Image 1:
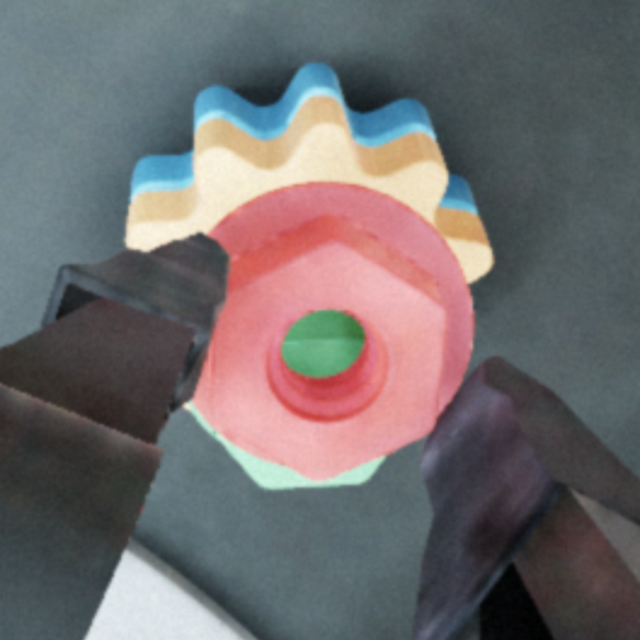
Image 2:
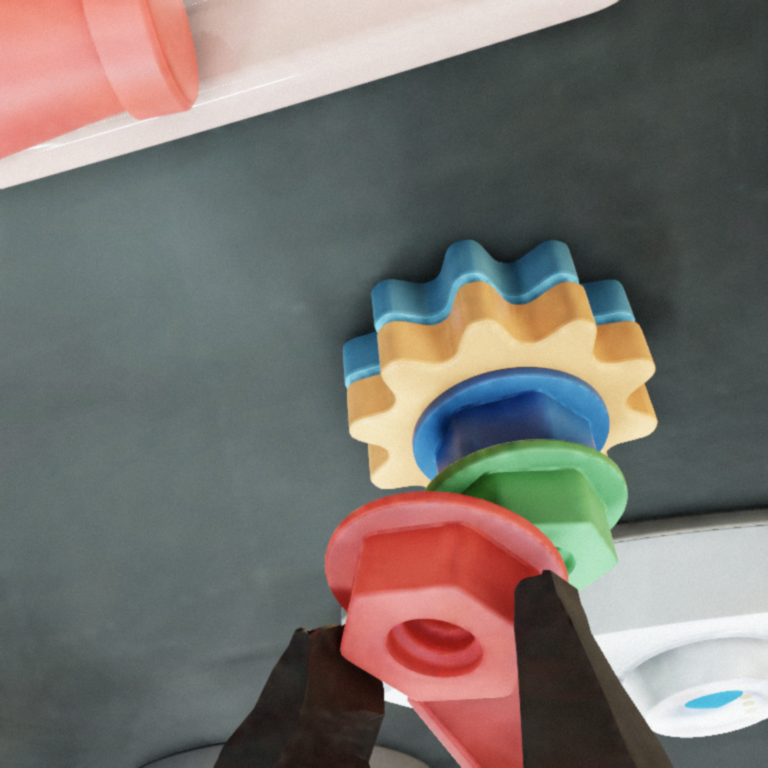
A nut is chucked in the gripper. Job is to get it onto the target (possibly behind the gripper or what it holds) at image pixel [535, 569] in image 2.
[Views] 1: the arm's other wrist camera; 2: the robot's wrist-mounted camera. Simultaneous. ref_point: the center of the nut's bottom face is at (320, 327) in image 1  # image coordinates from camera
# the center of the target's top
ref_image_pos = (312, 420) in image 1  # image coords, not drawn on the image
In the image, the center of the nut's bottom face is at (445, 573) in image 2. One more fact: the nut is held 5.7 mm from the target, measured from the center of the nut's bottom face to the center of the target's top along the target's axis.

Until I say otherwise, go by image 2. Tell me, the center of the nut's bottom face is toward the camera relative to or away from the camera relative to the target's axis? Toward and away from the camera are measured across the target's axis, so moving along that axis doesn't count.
Toward
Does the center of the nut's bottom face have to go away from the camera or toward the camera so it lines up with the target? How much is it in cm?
Away, 1.3 cm
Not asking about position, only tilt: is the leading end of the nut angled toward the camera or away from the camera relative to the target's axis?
Away
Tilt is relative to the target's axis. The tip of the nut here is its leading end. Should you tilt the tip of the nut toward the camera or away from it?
toward
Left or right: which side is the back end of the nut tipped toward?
Left
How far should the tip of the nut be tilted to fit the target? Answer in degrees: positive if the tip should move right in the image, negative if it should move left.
-12.5°
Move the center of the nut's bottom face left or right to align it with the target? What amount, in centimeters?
Right, 1.3 cm
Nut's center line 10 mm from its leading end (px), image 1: (325, 357)
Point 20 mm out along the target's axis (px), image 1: (325, 532)
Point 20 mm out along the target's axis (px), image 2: (561, 694)
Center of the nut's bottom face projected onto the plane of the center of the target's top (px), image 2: (440, 539)
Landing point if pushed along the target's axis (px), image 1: (317, 299)
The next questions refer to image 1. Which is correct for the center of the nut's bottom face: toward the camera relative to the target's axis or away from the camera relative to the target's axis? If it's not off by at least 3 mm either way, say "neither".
Toward
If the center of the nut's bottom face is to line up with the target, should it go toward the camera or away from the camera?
Away
